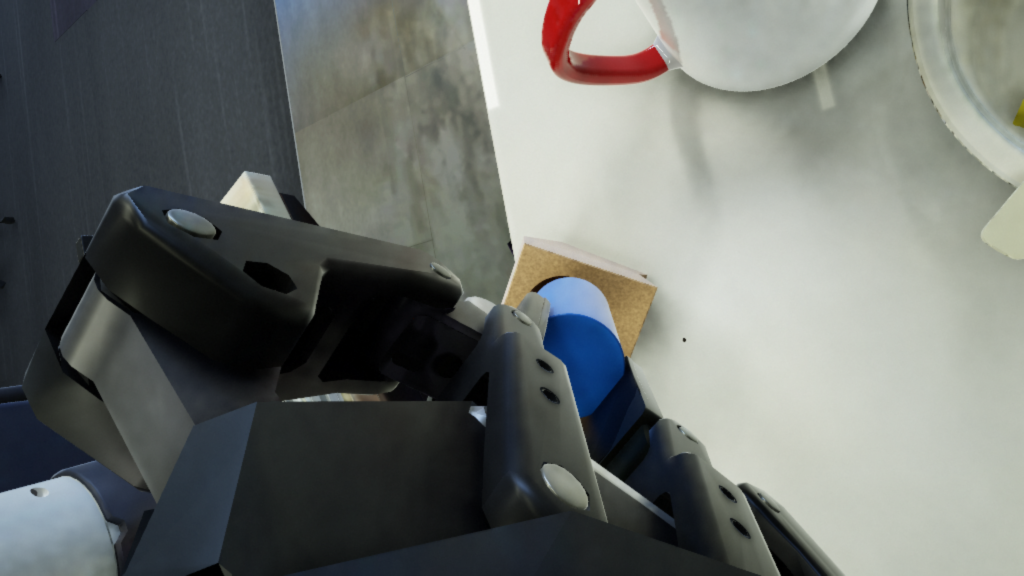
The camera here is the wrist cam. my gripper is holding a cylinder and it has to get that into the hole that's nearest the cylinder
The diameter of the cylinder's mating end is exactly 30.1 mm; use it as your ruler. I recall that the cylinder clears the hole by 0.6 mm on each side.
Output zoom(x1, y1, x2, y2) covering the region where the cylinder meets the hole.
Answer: zoom(460, 250, 630, 420)
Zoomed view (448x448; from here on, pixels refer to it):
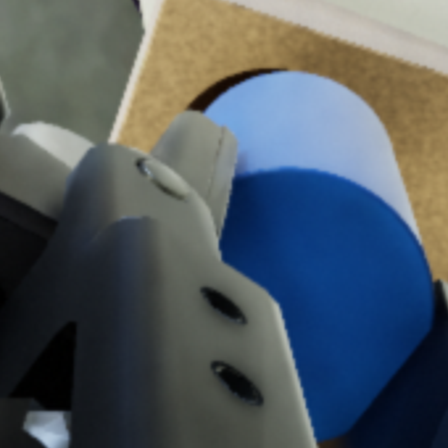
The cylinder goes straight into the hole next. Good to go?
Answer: Not yet. Tilt the cylinder's rear end 5° right, pivoting on its leading end. Shift the cylinder 1.7 mm left and 2.8 mm down in the image. Then slide it straight in.
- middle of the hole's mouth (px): [267, 167]
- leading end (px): [288, 173]
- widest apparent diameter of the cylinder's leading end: 212 px
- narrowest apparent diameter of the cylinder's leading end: 201 px
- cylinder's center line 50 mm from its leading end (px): [290, 285]
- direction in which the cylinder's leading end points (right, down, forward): [0.10, -0.19, 0.98]
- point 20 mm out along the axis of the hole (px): [278, 200]
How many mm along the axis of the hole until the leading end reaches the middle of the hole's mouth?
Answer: Hard to tell from nearly end-on: roughly 12 to 35 mm. A look from the side would settle it.
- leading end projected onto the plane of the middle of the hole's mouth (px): [279, 150]
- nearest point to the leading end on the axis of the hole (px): [275, 192]
